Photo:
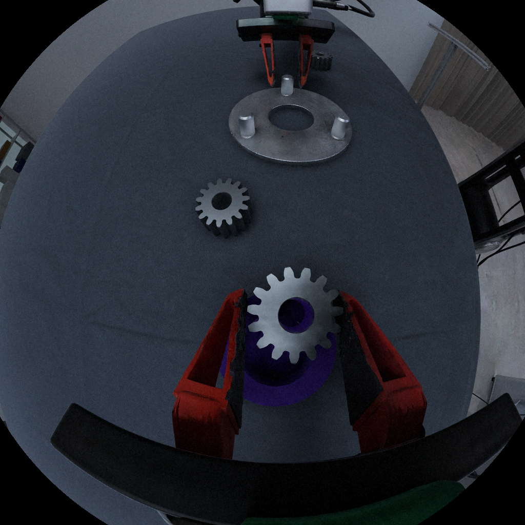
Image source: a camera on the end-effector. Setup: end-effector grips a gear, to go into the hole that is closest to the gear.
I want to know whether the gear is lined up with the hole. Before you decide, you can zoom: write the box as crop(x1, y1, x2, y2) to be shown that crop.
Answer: crop(170, 190, 450, 470)
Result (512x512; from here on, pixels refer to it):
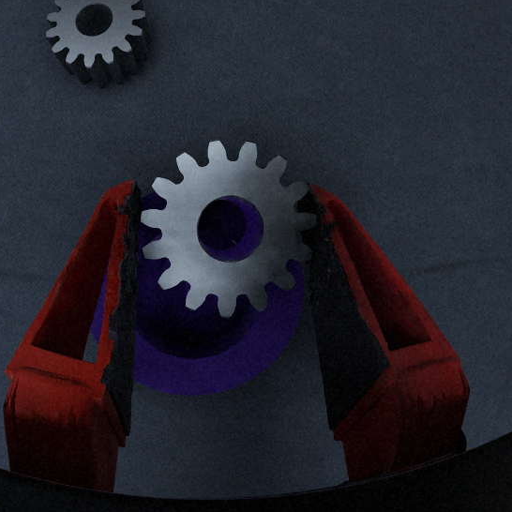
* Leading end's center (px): (220, 224)
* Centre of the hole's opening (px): (194, 296)
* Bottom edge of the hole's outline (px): (193, 359)
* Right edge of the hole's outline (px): (262, 294)
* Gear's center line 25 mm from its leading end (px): (230, 228)
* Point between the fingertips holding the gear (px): (224, 203)
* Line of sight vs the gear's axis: 5°
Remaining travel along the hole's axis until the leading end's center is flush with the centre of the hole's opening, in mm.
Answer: Hard to tell when looking along the axis: roughly 2 to 15 mm. A look from the side would help.
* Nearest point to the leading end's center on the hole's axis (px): (194, 301)
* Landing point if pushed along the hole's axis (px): (218, 224)
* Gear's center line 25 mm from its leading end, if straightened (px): (231, 227)
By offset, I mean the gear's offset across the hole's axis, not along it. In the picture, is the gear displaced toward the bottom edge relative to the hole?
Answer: No
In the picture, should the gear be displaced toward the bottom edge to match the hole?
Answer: Yes
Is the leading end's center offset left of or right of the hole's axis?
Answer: Right
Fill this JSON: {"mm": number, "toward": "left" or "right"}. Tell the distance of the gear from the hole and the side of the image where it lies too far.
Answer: {"mm": 7.7, "toward": "right"}
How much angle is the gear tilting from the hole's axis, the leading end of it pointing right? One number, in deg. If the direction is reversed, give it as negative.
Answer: +1
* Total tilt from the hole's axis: 1°
